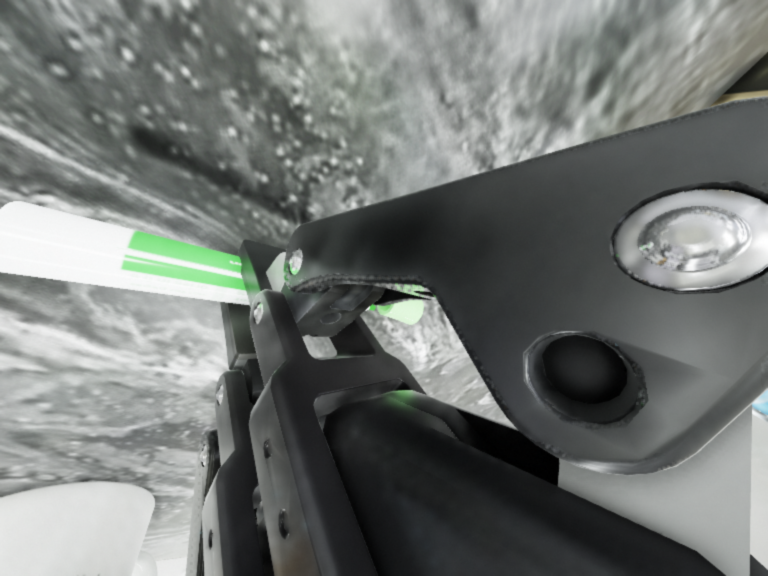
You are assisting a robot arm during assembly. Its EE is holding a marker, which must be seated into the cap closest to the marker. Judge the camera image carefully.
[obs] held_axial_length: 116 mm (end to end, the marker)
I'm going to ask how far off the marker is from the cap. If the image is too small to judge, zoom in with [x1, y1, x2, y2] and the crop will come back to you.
[340, 270, 440, 370]
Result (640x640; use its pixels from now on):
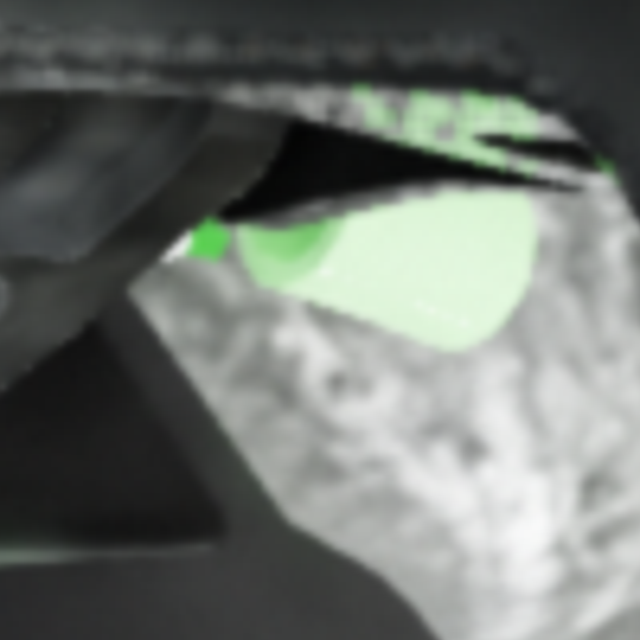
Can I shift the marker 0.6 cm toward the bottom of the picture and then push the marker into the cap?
Not yet. That move goes the wrong way. Tilt the marker's back end 5° toward the top of the picture and 10° away from the viewer, pivoting on its leading end. Shift the marker 0.6 cm toward the top of the picture. Then guide it straight in.
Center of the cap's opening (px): (294, 196)
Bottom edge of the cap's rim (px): (271, 263)
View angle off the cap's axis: 55°
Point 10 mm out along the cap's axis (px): (205, 165)
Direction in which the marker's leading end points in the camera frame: [0.70, 0.20, 0.69]
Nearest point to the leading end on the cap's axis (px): (247, 179)
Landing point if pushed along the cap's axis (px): (264, 253)
